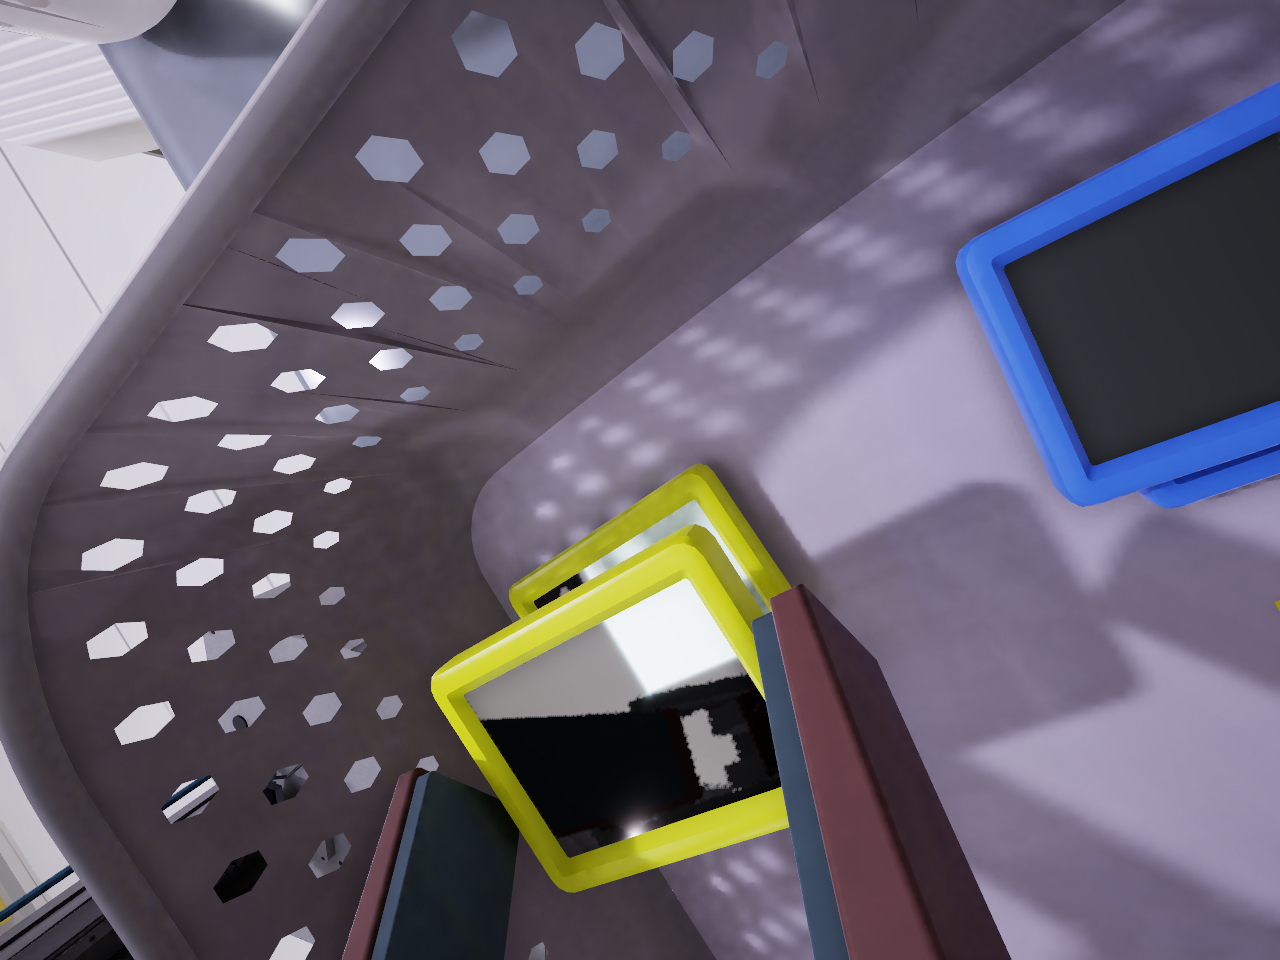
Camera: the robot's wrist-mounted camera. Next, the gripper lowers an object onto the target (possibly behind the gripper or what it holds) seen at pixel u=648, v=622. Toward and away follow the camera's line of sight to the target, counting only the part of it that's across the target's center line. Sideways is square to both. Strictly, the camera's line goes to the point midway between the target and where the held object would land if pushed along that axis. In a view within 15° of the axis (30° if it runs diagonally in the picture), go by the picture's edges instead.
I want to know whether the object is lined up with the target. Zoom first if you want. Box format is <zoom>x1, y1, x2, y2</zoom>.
<zoom>270, 280, 950, 960</zoom>
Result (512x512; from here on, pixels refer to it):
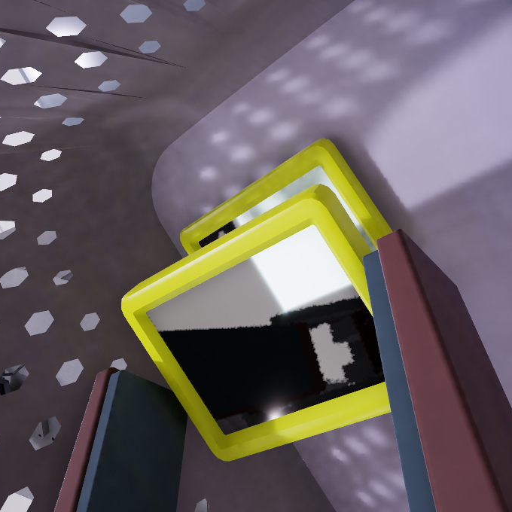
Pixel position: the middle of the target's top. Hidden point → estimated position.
(284, 257)
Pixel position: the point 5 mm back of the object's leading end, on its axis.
(266, 338)
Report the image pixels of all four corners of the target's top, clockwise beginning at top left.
(172, 236), (320, 139), (417, 282), (254, 357)
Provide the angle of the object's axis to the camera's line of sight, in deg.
39 degrees
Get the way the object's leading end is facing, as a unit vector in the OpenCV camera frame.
[0.32, -0.22, 0.92]
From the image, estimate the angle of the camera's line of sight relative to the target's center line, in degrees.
32 degrees
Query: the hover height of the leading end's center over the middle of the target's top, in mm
28 mm
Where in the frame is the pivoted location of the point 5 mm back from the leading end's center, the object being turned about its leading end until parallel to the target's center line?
(265, 338)
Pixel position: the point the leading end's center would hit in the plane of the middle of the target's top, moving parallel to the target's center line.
(310, 262)
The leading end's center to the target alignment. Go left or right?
Left
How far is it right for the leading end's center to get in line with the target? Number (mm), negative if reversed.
-6
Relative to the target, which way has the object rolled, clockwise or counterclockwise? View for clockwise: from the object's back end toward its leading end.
Clockwise
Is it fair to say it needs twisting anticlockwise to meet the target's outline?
Yes
